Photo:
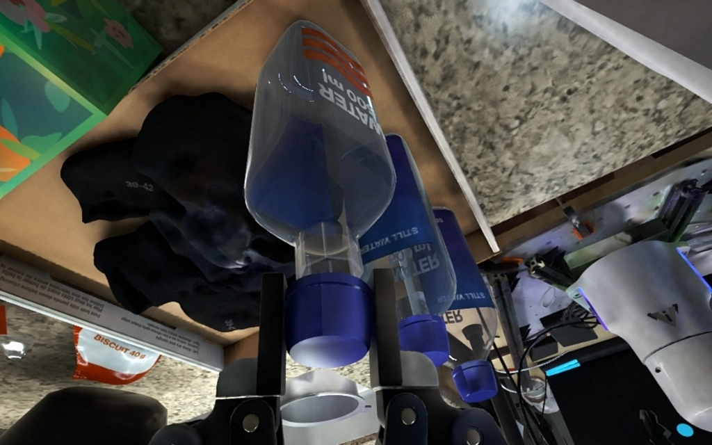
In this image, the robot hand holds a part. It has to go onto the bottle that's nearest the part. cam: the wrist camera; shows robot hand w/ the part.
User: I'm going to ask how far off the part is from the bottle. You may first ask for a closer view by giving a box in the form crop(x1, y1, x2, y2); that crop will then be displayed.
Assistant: crop(230, 200, 430, 400)
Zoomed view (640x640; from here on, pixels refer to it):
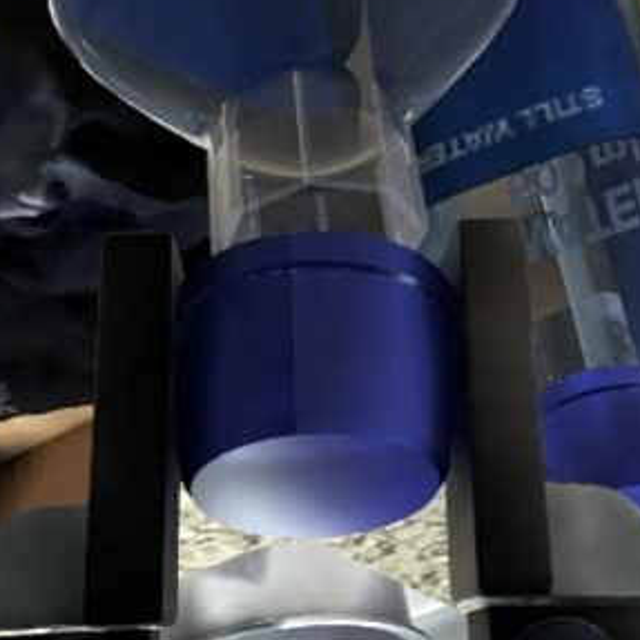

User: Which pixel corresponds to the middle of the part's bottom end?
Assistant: x=314, y=304

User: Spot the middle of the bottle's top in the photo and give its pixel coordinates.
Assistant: x=321, y=245

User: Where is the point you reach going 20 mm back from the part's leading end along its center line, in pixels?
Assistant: x=316, y=475

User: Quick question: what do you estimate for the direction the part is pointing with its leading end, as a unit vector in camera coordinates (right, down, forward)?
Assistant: [-0.06, -0.74, 0.67]

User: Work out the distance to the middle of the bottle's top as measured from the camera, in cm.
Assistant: 14.4 cm

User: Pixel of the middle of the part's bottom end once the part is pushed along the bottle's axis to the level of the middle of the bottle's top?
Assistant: x=306, y=234

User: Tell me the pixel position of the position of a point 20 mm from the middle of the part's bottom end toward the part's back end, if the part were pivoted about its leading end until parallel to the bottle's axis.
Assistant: x=333, y=472

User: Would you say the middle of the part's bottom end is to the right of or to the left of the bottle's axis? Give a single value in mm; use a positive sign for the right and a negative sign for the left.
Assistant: -1.6

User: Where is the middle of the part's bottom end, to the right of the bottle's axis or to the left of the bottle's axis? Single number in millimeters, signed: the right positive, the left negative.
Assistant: -1.6

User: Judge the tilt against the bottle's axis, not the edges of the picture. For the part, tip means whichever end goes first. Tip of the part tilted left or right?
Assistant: Right

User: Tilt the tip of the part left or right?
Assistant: Left

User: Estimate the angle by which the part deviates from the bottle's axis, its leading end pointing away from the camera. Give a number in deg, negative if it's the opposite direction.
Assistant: -1

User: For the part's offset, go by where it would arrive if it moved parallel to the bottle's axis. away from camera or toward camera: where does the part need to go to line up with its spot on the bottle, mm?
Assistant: away from camera, 2.5 mm

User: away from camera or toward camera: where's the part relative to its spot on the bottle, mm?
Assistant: toward camera, 2.5 mm
